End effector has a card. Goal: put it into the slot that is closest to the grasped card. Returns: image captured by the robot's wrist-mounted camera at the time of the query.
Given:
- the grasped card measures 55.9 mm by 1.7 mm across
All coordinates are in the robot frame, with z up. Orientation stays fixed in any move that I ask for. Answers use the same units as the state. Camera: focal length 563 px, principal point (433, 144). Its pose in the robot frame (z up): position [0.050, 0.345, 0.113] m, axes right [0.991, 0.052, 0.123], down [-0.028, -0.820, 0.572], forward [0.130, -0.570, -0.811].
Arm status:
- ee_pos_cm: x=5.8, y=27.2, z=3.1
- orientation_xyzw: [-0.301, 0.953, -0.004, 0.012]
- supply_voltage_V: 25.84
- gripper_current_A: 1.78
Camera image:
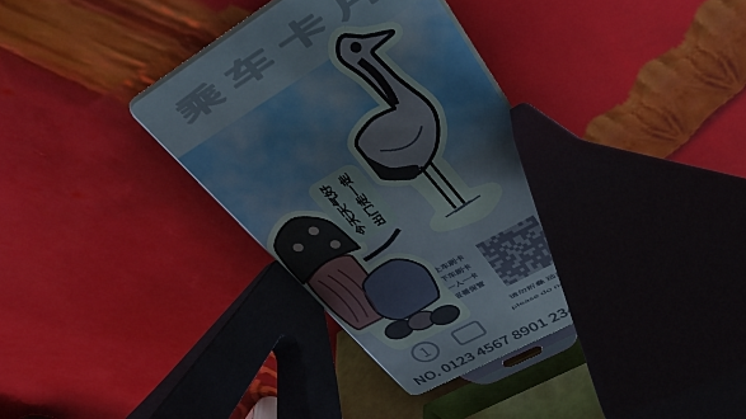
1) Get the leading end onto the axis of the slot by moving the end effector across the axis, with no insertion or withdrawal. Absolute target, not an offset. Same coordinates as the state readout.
x=5.8, y=27.2, z=3.1
